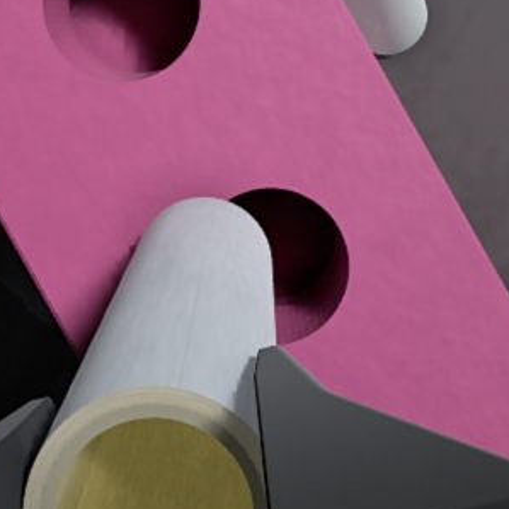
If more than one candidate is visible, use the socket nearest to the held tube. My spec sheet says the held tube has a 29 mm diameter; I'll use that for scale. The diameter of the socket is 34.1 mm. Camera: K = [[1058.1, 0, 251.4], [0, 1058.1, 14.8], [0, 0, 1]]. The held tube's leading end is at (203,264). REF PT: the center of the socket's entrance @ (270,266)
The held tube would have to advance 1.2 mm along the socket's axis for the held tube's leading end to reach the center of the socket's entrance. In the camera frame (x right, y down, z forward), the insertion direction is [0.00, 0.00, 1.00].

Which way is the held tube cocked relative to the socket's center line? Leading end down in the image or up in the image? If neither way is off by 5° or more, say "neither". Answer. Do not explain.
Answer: neither

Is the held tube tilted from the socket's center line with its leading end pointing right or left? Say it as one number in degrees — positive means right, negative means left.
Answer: 0

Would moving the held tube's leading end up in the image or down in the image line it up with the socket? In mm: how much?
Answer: 0.7 mm down

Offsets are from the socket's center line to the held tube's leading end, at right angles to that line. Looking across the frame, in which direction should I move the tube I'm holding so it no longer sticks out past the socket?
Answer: To the right.

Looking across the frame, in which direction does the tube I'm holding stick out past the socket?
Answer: To the left.

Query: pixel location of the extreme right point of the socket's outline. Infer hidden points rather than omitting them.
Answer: (349,266)

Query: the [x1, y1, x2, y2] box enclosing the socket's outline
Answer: [191, 187, 349, 345]

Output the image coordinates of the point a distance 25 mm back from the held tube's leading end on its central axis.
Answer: (197,297)

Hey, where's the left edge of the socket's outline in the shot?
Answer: (191,266)

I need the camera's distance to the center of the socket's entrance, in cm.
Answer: 23.4 cm

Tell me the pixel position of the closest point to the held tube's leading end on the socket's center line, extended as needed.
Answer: (270,268)

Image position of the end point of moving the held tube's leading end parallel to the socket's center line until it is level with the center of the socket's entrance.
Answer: (204,263)

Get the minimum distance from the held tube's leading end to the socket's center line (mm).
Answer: 14.3
